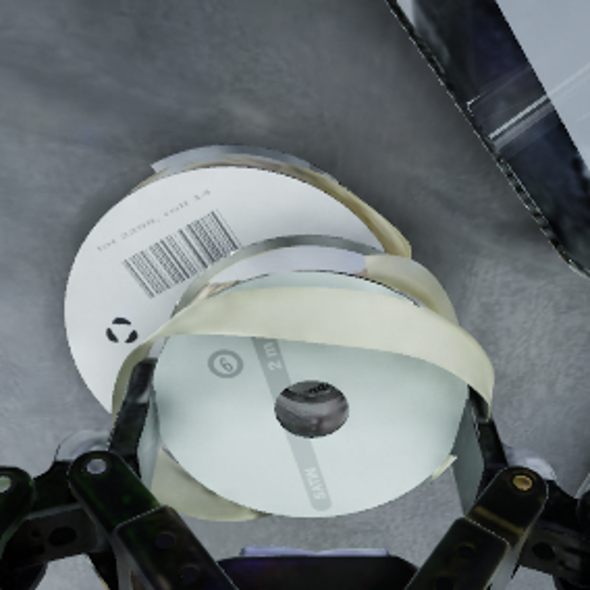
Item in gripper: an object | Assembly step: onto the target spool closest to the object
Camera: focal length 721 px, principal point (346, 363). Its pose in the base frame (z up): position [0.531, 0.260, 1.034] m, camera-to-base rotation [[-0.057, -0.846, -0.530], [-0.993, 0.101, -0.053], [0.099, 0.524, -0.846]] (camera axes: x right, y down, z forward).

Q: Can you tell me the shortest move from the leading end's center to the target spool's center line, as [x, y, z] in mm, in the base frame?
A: [6.3, 19.9, 0.0]
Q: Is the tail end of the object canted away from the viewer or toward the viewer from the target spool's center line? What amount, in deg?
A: Away, 4.1°
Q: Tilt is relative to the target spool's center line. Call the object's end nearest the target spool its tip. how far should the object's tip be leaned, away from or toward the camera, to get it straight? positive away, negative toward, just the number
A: +4.1°
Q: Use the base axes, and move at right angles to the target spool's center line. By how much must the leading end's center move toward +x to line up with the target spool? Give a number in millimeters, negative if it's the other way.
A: 6.3
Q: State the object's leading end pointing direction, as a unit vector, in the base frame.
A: [0.07, -0.06, -1.00]
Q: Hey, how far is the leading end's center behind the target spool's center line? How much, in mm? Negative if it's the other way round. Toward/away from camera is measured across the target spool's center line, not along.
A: 4.6
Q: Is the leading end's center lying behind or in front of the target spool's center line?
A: Behind
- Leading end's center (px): (311, 366)
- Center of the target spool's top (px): (240, 335)
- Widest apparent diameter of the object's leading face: 292 px
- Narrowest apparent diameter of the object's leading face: 235 px
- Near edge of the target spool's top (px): (230, 166)
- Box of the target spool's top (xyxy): [64, 166, 404, 465]
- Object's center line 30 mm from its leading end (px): (311, 435)
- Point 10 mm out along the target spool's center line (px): (239, 353)
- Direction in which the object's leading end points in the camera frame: [-0.04, -0.58, 0.81]
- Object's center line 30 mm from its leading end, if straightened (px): (318, 429)
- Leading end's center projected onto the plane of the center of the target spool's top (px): (309, 347)
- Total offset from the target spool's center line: 20.9 mm
